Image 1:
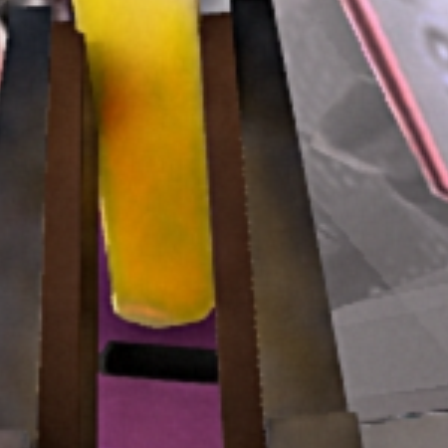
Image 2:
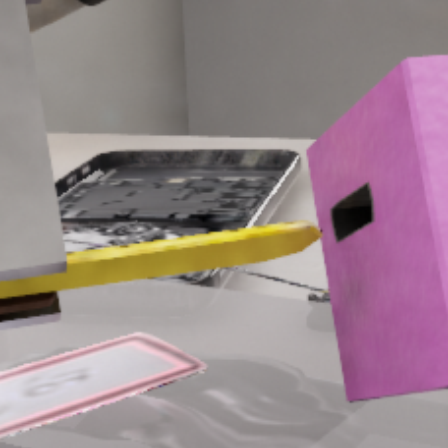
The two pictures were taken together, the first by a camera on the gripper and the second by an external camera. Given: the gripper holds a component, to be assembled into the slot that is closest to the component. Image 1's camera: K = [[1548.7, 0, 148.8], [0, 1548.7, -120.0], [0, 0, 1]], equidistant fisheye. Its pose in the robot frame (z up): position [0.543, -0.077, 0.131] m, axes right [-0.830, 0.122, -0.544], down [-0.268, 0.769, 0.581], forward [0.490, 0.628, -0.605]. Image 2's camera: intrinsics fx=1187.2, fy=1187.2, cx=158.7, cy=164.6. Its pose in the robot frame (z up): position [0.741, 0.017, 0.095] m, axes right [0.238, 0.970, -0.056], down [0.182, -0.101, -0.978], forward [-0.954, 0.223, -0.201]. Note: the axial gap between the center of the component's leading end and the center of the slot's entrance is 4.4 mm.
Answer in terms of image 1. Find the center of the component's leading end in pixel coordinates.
[168, 325]
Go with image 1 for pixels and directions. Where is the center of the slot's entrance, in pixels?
[169, 363]
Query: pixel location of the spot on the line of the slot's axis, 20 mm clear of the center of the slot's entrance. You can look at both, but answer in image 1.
[155, 263]
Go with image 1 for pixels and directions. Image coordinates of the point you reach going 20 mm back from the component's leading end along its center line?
[155, 217]
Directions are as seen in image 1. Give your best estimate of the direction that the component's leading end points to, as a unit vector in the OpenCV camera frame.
[0.07, 0.76, 0.64]
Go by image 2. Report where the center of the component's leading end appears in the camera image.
[320, 235]
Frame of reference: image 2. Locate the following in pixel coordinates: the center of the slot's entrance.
[351, 213]
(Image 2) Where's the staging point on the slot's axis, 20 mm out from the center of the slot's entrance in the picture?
[192, 230]
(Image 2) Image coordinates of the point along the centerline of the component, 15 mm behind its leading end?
[200, 250]
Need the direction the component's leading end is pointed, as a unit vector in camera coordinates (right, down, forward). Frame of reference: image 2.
[0.98, -0.11, 0.17]
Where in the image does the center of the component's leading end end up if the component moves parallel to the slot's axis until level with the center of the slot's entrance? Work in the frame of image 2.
[355, 232]
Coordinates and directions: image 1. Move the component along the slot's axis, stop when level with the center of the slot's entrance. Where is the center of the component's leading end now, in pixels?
[171, 346]
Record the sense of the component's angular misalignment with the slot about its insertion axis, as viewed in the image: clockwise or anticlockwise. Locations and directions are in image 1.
anticlockwise
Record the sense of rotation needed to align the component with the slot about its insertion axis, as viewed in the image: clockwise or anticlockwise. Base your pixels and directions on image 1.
clockwise
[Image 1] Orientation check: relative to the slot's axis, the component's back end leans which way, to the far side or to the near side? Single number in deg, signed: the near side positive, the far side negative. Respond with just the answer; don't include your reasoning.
-1
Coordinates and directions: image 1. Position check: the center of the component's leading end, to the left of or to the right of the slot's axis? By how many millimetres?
0.4 mm right
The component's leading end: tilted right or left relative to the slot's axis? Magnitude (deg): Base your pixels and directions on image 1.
1° left
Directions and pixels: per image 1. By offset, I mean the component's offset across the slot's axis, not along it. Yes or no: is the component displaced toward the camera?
No
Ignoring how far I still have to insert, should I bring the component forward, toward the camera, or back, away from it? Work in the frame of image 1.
I should bring it forward.
